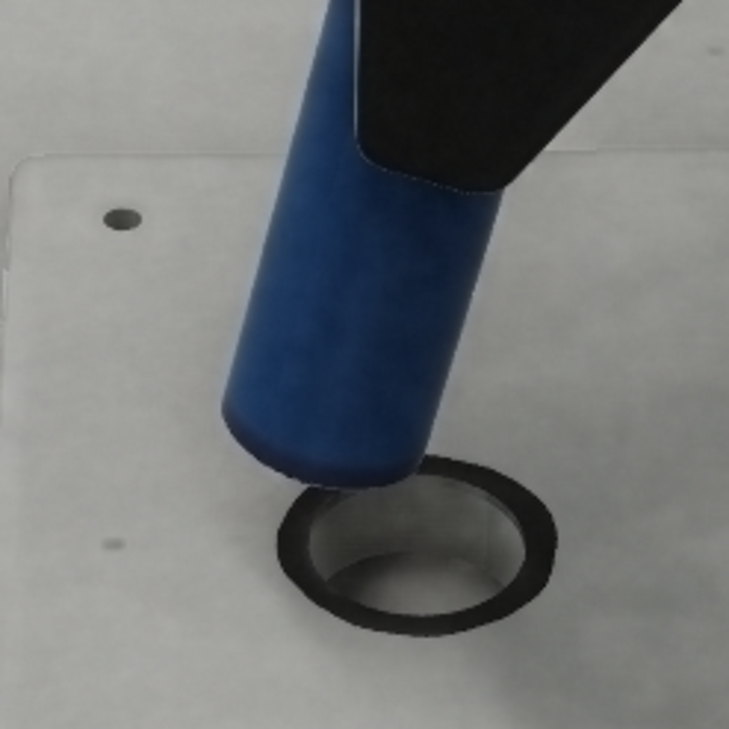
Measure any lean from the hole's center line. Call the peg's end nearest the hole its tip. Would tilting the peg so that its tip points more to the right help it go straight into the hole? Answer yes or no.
yes
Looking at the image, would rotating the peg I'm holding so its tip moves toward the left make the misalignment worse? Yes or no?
Yes
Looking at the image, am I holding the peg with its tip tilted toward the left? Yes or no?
Yes
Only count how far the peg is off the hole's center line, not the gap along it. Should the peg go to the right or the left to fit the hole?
It should go to the right.
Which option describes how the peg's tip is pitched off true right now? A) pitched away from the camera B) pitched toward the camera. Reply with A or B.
B
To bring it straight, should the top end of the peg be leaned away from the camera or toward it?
Lean it 4.6 degrees toward the camera.
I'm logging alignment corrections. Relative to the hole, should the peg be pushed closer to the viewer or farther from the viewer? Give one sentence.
It should be pushed farther from the viewer.
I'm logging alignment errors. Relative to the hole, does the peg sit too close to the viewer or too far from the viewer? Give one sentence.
It sits too close to the viewer.
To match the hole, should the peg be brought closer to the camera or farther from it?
Farther
